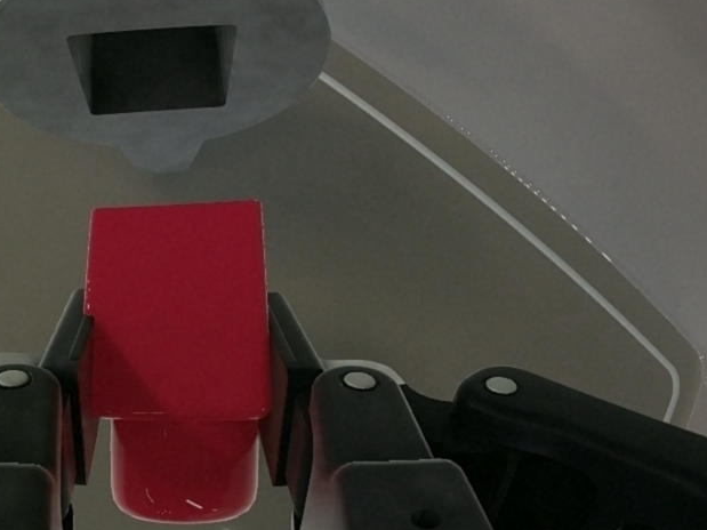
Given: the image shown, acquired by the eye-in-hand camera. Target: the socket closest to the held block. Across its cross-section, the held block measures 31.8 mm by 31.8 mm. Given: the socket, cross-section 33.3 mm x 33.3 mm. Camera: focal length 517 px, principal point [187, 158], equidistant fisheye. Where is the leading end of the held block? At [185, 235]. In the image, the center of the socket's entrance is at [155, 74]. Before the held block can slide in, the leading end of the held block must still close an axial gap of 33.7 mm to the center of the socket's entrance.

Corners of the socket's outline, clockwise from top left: [65, 35], [237, 24], [225, 106], [91, 115]
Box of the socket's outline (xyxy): [65, 24, 237, 115]
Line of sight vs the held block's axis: 68.8°
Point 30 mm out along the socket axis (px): [163, 206]
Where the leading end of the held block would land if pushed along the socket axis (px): [174, 94]
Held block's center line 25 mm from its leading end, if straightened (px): [195, 355]
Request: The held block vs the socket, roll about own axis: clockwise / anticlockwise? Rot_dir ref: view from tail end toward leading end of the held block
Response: Anticlockwise
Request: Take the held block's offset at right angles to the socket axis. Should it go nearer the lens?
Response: Yes
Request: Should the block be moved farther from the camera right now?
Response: No
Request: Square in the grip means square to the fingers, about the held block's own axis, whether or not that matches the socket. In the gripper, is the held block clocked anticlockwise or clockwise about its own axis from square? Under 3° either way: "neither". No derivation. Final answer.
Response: Anticlockwise
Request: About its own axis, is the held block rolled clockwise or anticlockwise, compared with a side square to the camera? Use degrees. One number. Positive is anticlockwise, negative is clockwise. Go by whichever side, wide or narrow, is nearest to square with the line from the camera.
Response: 7.9
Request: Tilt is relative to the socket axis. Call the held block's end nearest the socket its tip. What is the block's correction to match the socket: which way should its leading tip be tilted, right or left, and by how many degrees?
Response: Left, 4.6 degrees
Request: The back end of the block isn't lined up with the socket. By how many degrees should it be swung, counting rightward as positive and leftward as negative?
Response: +4.6°
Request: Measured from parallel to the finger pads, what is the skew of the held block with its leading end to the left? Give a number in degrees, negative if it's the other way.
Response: 0.0
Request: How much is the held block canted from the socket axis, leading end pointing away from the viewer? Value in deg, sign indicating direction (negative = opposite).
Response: 7.0
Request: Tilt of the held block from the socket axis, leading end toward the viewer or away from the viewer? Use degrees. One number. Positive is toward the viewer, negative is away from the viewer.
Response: -7.0
